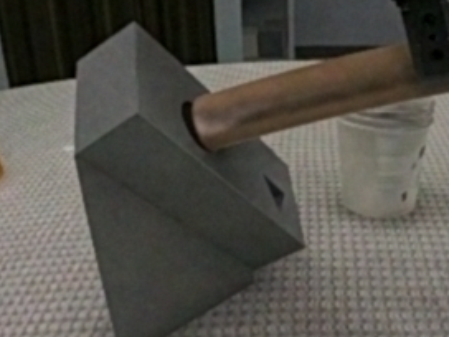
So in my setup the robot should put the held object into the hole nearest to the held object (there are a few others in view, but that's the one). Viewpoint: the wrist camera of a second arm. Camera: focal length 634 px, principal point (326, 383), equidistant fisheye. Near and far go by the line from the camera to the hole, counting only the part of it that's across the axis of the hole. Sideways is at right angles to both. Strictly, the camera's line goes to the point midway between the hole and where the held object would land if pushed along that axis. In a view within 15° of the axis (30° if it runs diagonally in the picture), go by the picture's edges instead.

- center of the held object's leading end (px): (203, 124)
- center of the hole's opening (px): (199, 127)
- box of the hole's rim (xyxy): [181, 101, 216, 153]
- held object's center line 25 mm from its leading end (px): (248, 110)
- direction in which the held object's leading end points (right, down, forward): [-0.95, 0.14, 0.26]
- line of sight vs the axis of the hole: 68°
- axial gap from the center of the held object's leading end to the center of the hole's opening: 2.9 mm
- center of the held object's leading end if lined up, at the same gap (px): (203, 124)
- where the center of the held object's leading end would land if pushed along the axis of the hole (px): (198, 127)
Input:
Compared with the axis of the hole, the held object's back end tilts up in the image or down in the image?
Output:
down
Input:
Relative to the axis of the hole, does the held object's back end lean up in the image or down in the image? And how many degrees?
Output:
12° down
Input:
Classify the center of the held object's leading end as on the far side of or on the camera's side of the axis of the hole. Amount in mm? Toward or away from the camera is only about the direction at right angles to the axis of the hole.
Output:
Unclear from this view: probably between 6.0 mm to the camera's side and 4.0 mm to the far side. A closer look or another angle would help.
